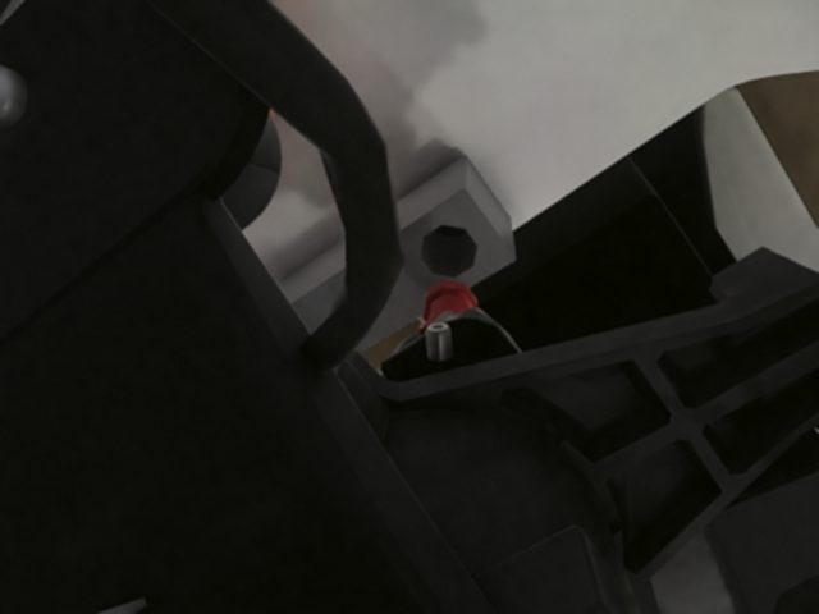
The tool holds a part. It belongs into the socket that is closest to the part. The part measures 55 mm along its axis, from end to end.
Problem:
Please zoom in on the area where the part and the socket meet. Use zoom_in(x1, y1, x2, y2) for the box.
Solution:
zoom_in(390, 210, 550, 370)
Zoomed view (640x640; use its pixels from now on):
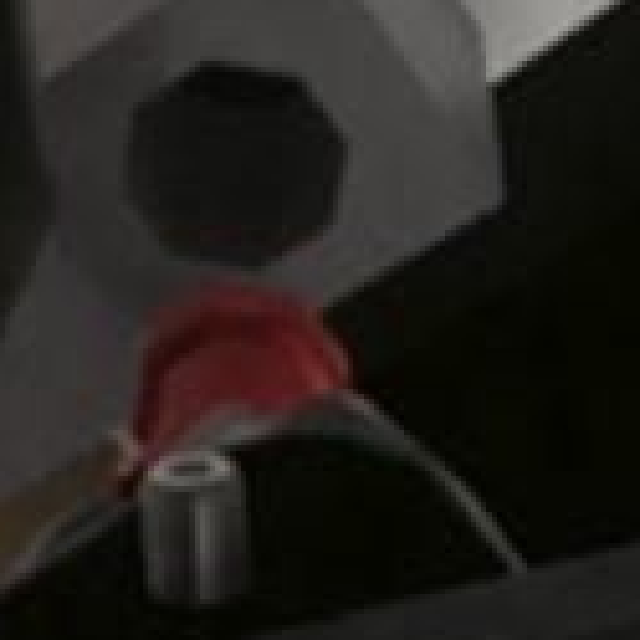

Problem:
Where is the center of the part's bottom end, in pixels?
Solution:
[240, 378]

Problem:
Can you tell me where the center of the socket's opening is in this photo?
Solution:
[233, 168]

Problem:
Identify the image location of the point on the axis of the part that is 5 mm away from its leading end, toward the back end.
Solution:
[238, 396]

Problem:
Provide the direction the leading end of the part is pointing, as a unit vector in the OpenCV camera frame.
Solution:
[0.09, -0.33, 0.94]

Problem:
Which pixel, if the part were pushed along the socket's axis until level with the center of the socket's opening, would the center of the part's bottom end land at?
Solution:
[247, 278]

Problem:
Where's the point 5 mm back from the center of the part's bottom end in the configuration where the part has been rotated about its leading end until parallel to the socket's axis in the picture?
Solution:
[238, 405]

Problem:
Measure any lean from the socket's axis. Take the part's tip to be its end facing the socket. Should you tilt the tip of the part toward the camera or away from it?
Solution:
toward

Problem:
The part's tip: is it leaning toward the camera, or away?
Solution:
away

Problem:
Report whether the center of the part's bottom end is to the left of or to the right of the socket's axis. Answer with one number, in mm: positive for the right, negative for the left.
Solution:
2

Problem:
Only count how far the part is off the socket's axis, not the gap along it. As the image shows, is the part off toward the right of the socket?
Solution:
Yes

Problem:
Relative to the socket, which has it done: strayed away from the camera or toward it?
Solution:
away

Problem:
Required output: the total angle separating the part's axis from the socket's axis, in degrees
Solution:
11°
